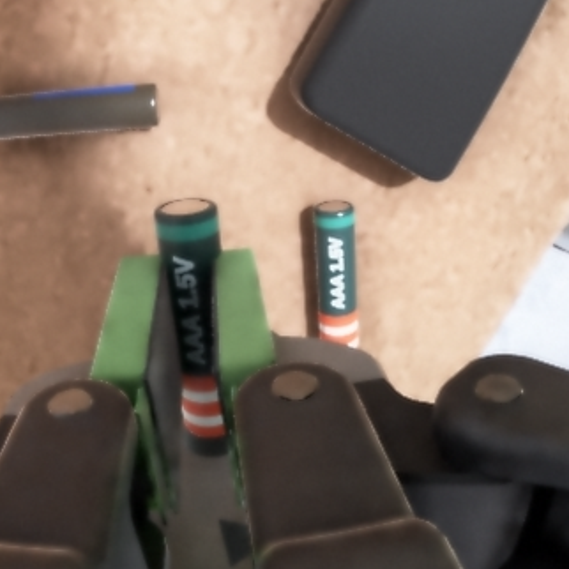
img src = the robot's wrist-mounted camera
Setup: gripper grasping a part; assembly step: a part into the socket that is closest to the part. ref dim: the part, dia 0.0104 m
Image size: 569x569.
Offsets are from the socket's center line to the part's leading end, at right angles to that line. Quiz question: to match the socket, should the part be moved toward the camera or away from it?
Away from it
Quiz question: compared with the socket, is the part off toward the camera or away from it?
Toward it
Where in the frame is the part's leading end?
(212, 425)
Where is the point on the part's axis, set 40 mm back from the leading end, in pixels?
(187, 231)
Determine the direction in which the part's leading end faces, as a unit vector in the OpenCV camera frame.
[0.08, 0.97, 0.23]
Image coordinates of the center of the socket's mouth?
(214, 435)
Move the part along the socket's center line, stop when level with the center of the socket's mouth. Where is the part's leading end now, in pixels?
(215, 442)
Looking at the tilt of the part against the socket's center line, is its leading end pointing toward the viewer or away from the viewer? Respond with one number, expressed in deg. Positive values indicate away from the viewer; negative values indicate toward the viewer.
-0.5
